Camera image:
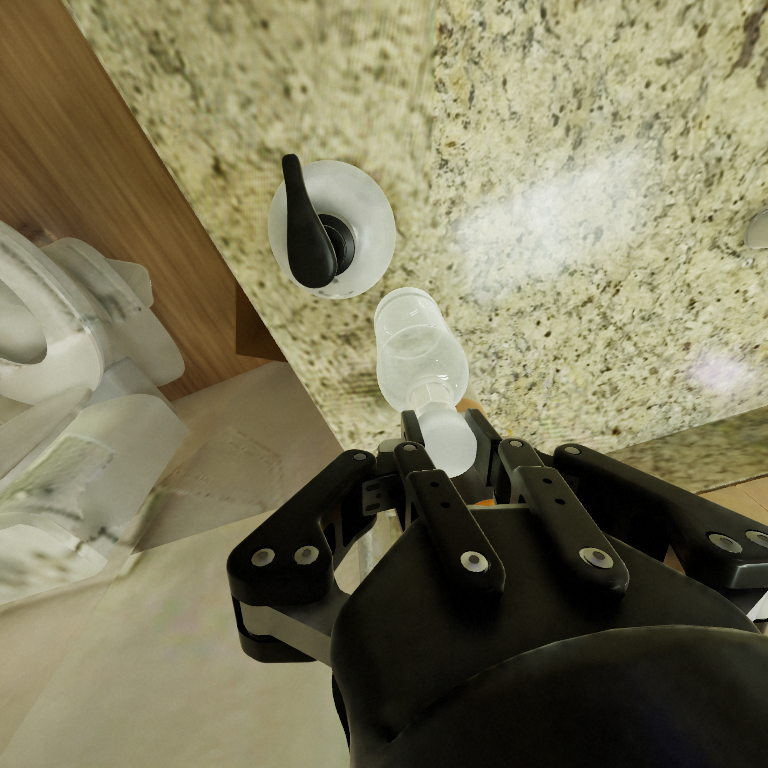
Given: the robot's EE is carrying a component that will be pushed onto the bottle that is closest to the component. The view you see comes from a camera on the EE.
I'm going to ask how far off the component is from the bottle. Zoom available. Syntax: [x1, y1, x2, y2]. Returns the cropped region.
[380, 370, 500, 490]
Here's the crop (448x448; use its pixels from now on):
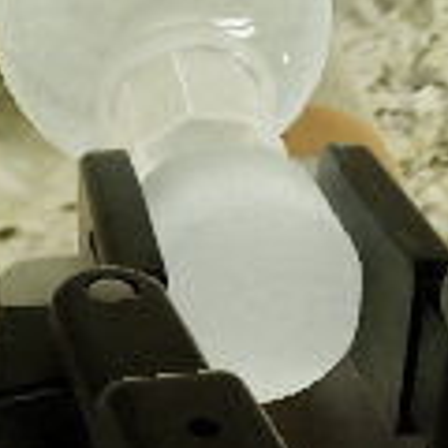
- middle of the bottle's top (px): (206, 175)
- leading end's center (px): (223, 238)
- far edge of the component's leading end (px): (250, 326)
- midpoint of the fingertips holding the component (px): (218, 212)
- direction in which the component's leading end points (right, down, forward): [-0.04, -0.32, 0.95]
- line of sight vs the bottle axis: 38°
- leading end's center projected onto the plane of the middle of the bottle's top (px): (207, 186)
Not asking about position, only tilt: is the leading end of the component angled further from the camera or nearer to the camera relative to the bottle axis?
further
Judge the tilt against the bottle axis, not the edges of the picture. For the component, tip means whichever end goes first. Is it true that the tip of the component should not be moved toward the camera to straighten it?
No
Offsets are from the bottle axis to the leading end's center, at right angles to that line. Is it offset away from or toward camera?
Away
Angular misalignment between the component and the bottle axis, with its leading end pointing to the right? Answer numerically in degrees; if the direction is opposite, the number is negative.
-4
